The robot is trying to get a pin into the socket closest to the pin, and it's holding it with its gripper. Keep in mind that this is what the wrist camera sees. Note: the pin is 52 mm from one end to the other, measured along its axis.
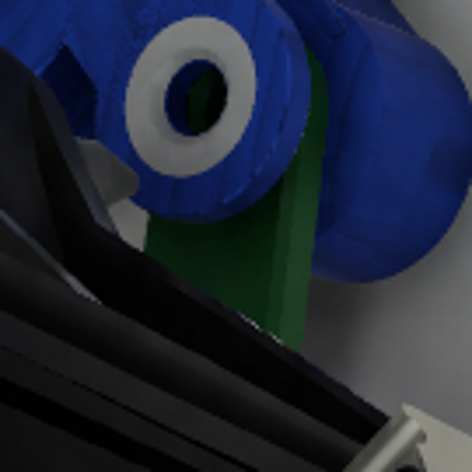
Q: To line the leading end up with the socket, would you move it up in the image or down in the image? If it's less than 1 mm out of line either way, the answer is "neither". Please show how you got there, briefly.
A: Leading end at (130, 183), socket at (189, 95)
Gap along the axis ≈ 7.6 mm
Pushed straight in, it lands at (178, 196)
Its miss has a component of 99.7 px down in the image
Scale that way ≈ 10.33 px/mm
Offset = 99.7 / 10.33 = 9.7 mm
So: up

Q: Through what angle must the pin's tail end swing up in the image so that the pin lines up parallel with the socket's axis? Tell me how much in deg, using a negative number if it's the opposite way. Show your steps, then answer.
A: Leading end at (130, 183)
10 mm back along its center line: (64, 174)
If it were straight, that would be at (62, 164)
The difference has a component of 8.8 px down in the image
At about 11.08 px/mm, that's 8.8 / 11.08 = 0.8 mm
Its tail end leans asin(0.8 / 10) = 5° that way, so its leading end points up in the image
So: 5

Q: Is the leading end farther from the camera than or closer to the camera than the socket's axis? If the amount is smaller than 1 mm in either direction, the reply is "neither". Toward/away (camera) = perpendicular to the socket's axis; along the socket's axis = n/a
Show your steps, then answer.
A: Leading end at (130, 183), socket at (189, 95)
Gap along the axis ≈ 7.6 mm
Pushed straight in, it lands at (178, 196)
Its miss has a component of 19.3 px closer to the camera
Scale that way ≈ 7.96 px/mm
Offset = 19.3 / 7.96 = 2.4 mm
So: closer
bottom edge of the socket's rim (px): (176, 138)
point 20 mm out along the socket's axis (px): (58, 52)
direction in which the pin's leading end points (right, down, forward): [0.51, 0.19, 0.84]
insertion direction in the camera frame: [0.54, 0.28, 0.79]
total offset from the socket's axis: 10.0 mm
